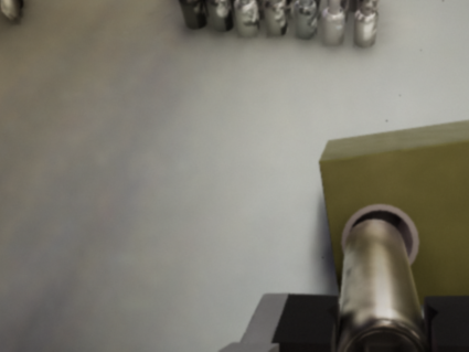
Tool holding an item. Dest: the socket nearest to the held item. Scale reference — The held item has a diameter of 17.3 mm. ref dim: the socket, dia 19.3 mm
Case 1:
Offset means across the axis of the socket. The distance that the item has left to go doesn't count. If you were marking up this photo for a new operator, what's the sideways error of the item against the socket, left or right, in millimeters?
Left, 2 mm
